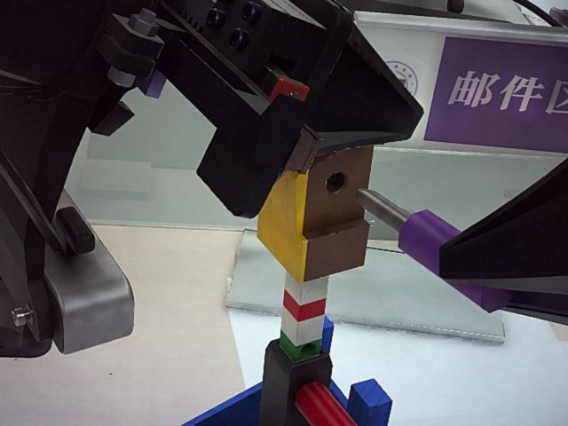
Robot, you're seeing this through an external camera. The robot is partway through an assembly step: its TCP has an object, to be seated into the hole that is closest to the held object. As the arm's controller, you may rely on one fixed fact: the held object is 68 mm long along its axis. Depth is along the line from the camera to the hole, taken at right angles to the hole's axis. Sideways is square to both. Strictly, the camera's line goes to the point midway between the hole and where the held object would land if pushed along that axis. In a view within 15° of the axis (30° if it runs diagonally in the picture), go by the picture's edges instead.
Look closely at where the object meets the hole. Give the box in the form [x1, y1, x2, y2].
[290, 110, 430, 250]
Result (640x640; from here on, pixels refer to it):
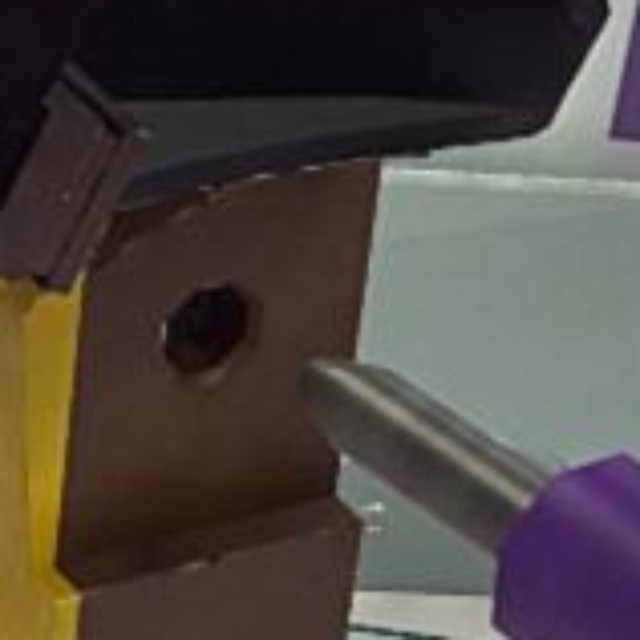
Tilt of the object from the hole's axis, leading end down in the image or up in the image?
down
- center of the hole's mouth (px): [210, 334]
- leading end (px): [315, 377]
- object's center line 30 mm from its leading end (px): [576, 556]
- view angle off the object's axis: 47°
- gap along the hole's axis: 11.2 mm
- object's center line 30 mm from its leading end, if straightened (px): [549, 592]
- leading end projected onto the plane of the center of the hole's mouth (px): [235, 303]
